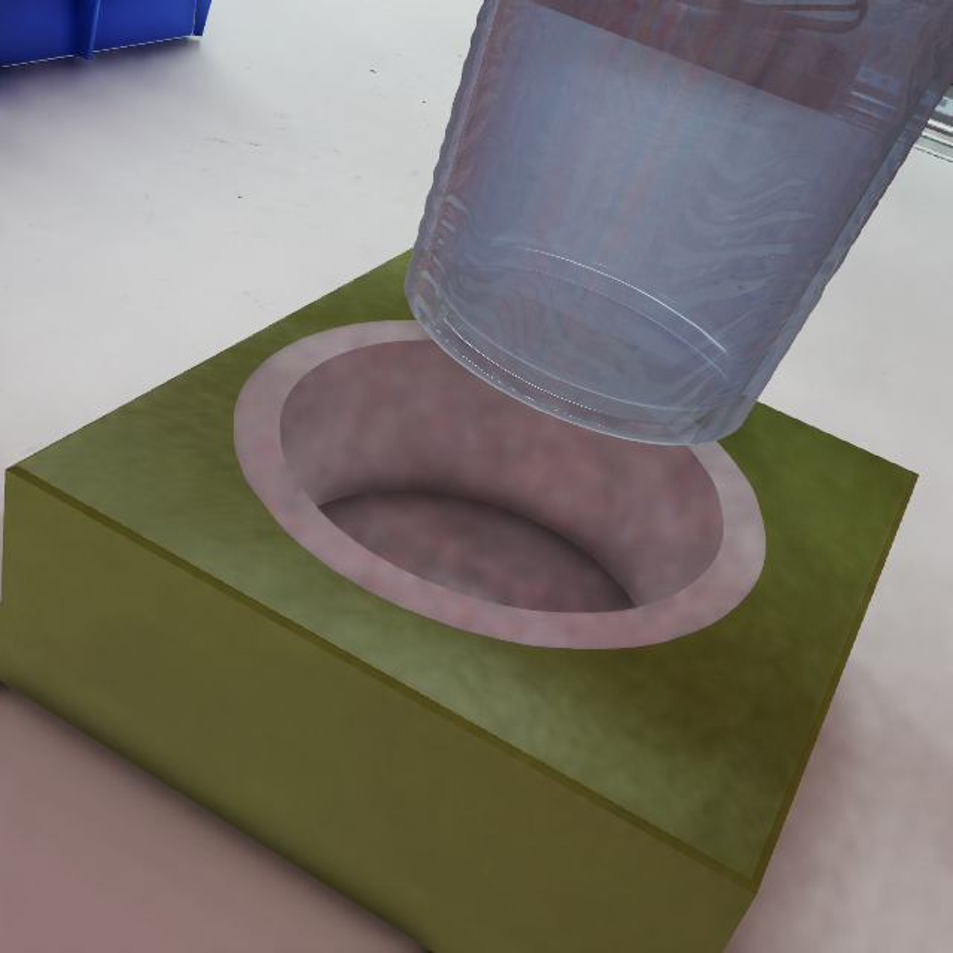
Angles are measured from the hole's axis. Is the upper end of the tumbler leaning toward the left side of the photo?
No

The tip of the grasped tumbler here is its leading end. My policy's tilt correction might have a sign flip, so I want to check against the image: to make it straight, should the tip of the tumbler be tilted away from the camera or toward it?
The tip should be tilted away from the camera.

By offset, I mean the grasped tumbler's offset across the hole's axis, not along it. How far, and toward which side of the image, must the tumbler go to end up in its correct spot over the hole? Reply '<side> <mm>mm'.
left 5.4mm

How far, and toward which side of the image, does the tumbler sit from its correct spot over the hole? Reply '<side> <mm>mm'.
right 5.4mm

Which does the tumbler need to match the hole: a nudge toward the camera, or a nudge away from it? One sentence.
It needs a nudge toward the camera.
